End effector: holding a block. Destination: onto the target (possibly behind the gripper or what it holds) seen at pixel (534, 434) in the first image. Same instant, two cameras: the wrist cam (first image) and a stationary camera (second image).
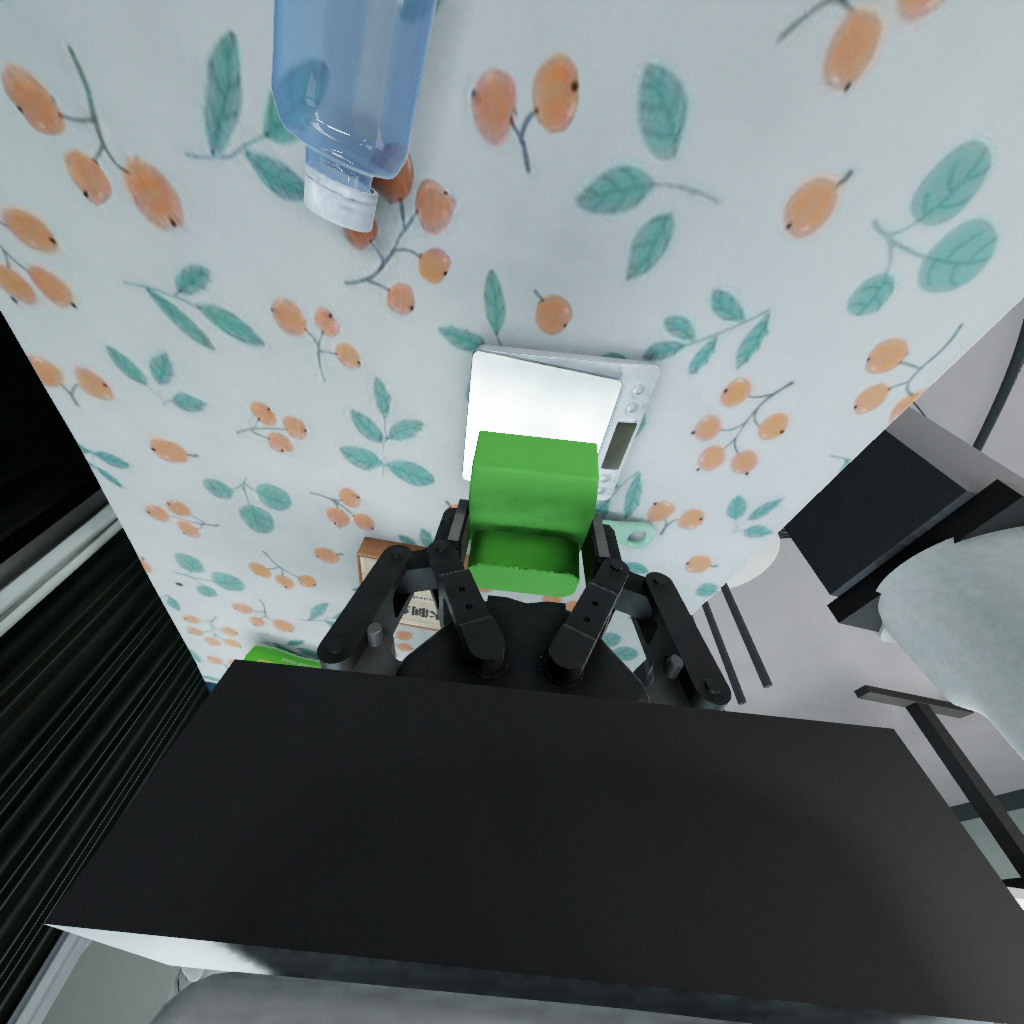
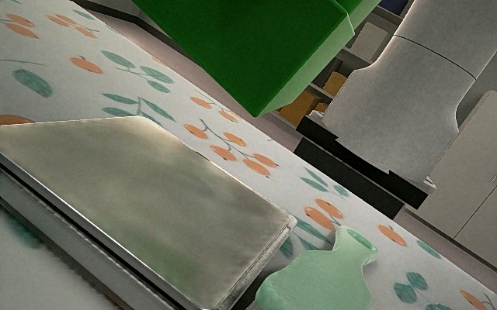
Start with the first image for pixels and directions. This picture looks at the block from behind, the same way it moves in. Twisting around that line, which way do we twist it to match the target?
Clockwise.
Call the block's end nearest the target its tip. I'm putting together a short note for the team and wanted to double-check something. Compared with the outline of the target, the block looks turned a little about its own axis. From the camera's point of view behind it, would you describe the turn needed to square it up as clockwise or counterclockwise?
Clockwise
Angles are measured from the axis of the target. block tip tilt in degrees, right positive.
2
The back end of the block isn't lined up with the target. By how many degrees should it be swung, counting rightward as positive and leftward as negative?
+2°
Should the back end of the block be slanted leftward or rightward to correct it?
It should be slanted rightward.
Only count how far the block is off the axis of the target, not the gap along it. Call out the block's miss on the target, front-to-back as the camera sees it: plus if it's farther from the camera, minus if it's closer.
-4.7 mm
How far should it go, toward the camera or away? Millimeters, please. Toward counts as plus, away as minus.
-4.7 mm
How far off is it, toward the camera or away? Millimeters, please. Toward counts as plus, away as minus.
+4.7 mm
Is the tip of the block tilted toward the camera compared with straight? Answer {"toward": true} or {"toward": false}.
{"toward": true}
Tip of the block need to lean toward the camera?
No
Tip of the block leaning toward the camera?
Yes
